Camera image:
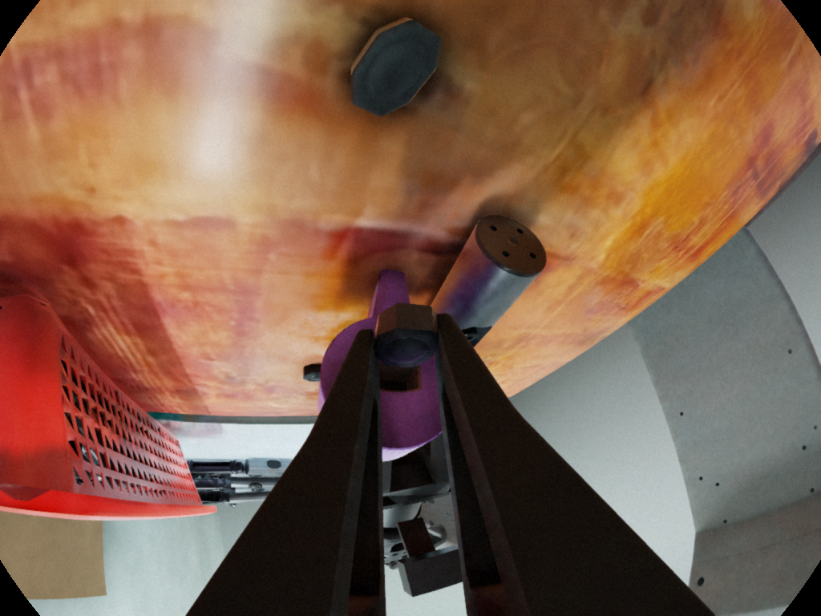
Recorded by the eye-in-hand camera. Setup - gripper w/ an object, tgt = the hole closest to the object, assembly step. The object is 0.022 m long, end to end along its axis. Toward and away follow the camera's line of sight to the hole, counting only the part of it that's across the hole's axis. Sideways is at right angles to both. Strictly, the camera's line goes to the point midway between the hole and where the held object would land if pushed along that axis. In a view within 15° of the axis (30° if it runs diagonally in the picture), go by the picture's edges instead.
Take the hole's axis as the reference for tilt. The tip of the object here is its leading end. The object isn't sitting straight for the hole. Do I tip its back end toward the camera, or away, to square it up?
Away

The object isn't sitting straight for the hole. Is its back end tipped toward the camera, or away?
Toward

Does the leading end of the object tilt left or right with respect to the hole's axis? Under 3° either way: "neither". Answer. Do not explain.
neither

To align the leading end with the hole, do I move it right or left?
Right
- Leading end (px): (398, 355)
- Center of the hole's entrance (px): (393, 377)
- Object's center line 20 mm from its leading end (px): (413, 322)
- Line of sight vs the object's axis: 22.8°
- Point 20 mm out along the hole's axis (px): (412, 348)
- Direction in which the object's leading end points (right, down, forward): [-0.19, 0.48, 0.86]
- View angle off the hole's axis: 25.1°
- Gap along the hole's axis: 14.1 mm
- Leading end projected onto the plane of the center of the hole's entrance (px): (387, 375)
